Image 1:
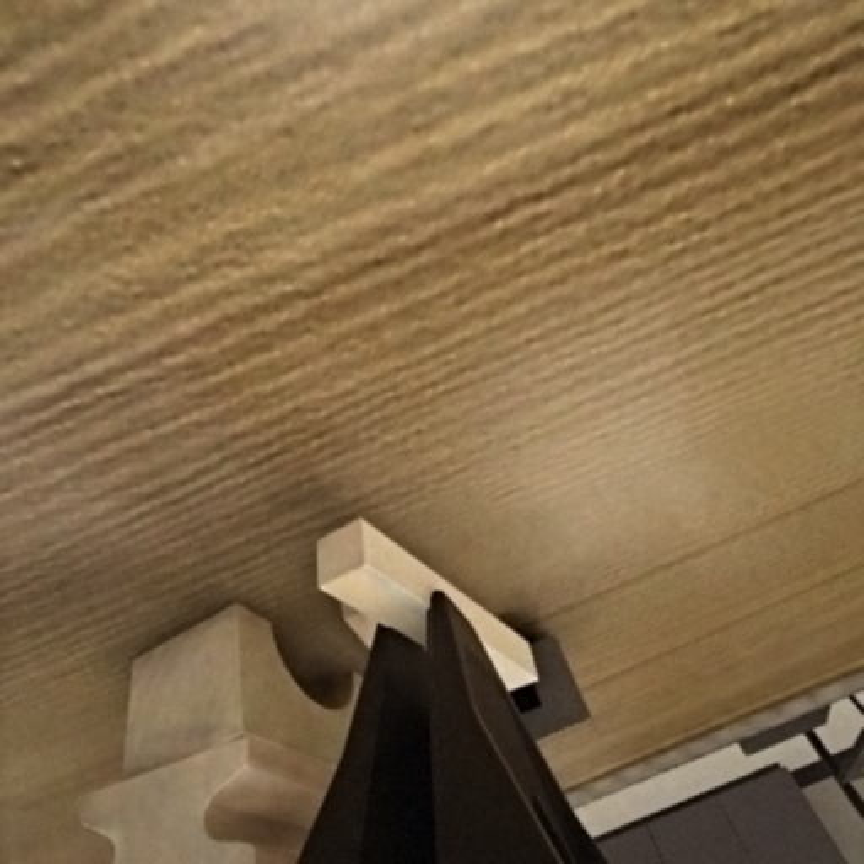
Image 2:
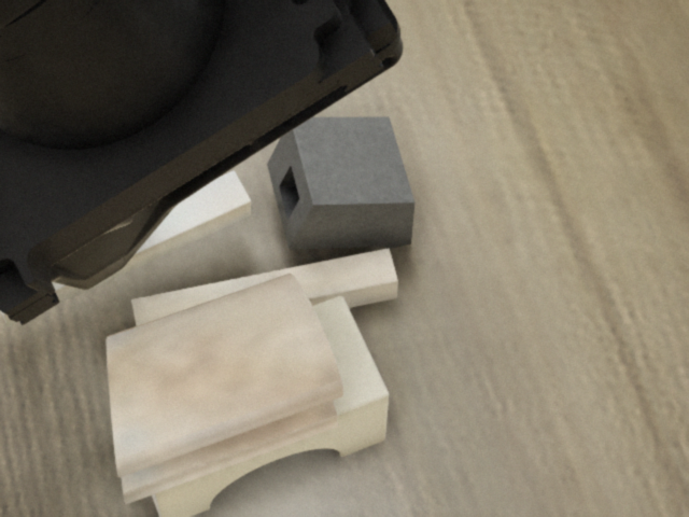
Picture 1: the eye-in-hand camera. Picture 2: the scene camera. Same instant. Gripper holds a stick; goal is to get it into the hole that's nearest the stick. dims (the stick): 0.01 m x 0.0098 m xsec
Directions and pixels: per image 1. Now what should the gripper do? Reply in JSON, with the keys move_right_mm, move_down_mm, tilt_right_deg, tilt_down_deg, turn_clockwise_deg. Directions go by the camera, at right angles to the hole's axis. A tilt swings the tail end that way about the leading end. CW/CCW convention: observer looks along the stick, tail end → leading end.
{"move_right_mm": -1.4, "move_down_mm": 5.3, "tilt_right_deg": 21, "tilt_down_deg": 12, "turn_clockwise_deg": -5}
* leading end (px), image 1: [515, 667]
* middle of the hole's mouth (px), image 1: [514, 692]
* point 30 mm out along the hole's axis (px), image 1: [504, 688]
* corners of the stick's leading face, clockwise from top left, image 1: [493, 655], [528, 641], [539, 680], [502, 694]
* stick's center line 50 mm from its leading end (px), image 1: [402, 593]
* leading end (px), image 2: [242, 192]
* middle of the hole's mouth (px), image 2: [289, 192]
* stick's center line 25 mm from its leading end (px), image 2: [156, 232]
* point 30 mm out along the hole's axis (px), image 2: [179, 195]
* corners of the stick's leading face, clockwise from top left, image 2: [234, 169], [251, 200], [251, 215], [234, 185]
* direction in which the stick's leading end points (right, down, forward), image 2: [0.88, -0.42, 0.22]
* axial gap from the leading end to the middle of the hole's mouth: 10.9 mm
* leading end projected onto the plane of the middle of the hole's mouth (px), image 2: [281, 192]
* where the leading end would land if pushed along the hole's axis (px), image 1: [518, 670]
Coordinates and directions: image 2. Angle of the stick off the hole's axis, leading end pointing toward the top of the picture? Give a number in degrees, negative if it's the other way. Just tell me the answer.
23
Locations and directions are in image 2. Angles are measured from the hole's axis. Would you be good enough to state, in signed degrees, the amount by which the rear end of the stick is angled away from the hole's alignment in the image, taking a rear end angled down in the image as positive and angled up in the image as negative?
+23°
